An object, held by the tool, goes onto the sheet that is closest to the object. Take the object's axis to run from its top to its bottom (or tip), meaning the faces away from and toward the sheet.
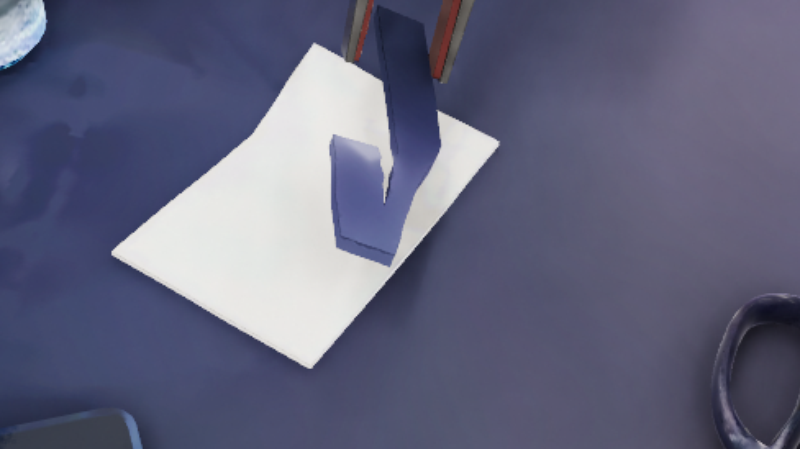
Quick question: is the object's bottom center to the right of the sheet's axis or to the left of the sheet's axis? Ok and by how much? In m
0.0291 m right
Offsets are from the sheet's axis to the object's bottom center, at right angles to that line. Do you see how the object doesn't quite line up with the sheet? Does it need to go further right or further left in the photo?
It needs to go further left.
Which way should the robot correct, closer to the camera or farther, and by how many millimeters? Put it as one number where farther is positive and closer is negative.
+6.0 mm
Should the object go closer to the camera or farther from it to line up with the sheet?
Farther
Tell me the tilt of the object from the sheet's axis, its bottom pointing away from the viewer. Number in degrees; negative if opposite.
0
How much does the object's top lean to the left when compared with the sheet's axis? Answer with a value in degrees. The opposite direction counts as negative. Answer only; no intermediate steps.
-13
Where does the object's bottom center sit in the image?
(388, 133)
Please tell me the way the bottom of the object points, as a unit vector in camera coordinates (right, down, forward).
[-0.27, 0.67, 0.70]
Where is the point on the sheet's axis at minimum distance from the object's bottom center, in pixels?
(317, 118)
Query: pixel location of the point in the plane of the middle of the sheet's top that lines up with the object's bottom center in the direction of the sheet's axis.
(382, 199)
